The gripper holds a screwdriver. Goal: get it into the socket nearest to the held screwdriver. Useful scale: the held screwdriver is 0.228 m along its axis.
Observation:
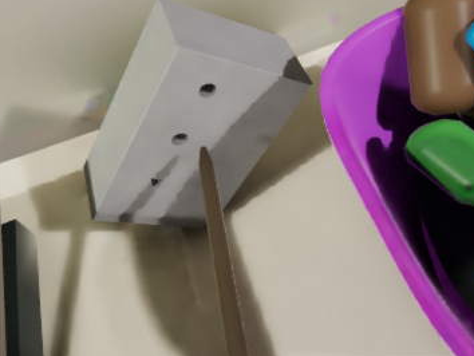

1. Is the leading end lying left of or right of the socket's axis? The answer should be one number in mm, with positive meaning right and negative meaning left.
7
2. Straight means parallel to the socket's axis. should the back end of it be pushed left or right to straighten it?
right
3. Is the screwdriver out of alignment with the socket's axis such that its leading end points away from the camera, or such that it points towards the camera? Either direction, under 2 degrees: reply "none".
away
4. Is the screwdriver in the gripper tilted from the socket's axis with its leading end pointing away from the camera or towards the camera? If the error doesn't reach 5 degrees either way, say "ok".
away
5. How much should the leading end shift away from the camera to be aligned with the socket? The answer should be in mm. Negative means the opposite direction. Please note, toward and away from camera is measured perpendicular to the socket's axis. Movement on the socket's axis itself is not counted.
3
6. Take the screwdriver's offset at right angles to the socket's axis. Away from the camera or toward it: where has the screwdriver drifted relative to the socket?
Toward it
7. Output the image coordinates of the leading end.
(203, 148)
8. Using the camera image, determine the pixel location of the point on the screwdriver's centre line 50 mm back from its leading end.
(222, 262)
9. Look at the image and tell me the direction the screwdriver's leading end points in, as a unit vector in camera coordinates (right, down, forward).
[-0.16, -0.70, 0.69]
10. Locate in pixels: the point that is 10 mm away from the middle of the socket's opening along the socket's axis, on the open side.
(186, 158)
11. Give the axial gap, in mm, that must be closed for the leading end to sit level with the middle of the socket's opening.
11 mm
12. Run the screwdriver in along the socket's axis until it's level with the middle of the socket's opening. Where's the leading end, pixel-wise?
(195, 128)
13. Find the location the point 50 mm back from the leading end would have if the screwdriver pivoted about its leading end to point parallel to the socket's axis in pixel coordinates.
(246, 266)
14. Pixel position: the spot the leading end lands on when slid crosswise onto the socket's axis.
(186, 160)
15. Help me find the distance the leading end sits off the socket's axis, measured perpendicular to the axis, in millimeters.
7 mm
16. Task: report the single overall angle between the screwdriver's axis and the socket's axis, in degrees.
10 degrees
